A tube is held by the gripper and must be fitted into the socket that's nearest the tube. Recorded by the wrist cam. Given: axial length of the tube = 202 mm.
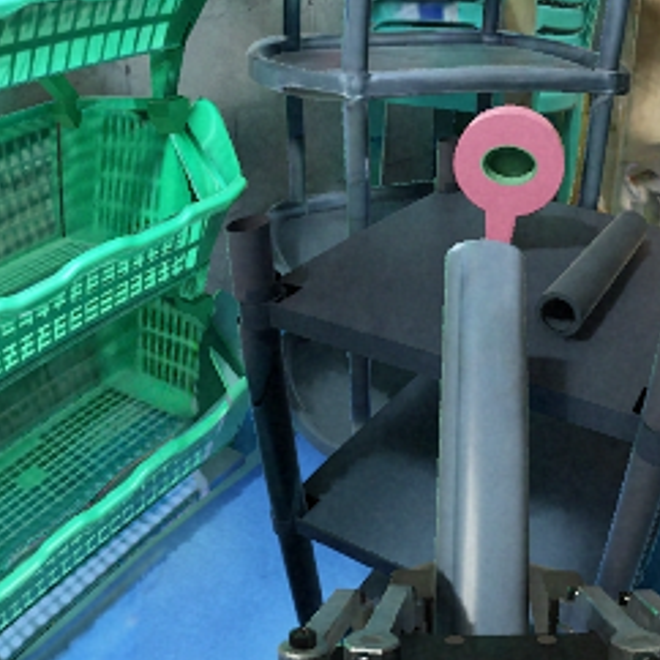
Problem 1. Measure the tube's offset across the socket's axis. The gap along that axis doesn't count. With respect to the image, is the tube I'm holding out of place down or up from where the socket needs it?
up
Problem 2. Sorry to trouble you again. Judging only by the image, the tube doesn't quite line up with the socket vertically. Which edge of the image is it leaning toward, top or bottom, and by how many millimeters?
Top, 3 mm
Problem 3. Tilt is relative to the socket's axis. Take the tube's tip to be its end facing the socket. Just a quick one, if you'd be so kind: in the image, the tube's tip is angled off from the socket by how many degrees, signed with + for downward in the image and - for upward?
-29.5°
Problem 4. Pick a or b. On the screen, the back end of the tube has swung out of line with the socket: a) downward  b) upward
a
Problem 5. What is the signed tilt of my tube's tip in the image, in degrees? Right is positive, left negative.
-5.4°
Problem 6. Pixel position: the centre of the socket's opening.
(509, 165)
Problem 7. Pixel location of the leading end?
(485, 256)
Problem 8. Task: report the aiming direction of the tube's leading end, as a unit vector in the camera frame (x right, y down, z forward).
[0.03, -0.91, 0.41]
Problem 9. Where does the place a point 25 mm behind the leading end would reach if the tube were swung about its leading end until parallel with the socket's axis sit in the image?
(479, 280)
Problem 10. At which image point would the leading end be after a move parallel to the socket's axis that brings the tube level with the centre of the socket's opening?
(509, 161)
